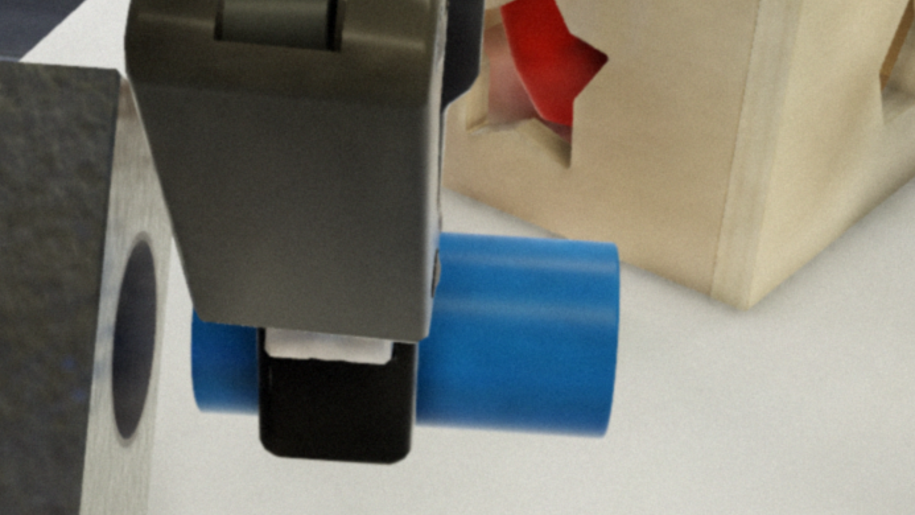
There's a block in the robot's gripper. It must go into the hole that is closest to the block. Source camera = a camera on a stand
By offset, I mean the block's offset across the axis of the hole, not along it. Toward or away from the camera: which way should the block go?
Away from the camera
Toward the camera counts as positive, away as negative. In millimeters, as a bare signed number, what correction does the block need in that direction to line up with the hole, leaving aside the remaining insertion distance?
-2.3
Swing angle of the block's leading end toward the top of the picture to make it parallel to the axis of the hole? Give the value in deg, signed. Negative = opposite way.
1
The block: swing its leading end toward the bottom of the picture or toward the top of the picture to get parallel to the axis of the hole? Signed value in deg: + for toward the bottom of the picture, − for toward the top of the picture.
-1
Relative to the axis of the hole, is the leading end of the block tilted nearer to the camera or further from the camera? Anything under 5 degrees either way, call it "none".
none
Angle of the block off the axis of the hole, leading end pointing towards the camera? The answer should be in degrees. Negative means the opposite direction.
0
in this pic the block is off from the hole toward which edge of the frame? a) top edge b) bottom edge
a
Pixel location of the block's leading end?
[207, 315]
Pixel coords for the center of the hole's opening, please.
[135, 339]
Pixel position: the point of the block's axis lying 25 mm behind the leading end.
[374, 325]
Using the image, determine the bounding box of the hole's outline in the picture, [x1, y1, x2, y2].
[112, 240, 156, 439]
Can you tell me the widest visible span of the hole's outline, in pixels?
200
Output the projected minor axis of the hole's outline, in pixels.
41
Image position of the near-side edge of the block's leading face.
[191, 312]
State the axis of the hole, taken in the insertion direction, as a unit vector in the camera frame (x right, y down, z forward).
[-1.00, -0.07, 0.03]
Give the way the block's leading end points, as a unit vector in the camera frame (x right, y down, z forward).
[-1.00, -0.06, 0.02]
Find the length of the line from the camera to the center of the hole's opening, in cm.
25.9 cm
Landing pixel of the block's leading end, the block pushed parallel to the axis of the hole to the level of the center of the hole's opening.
[134, 309]
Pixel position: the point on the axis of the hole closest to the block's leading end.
[207, 344]
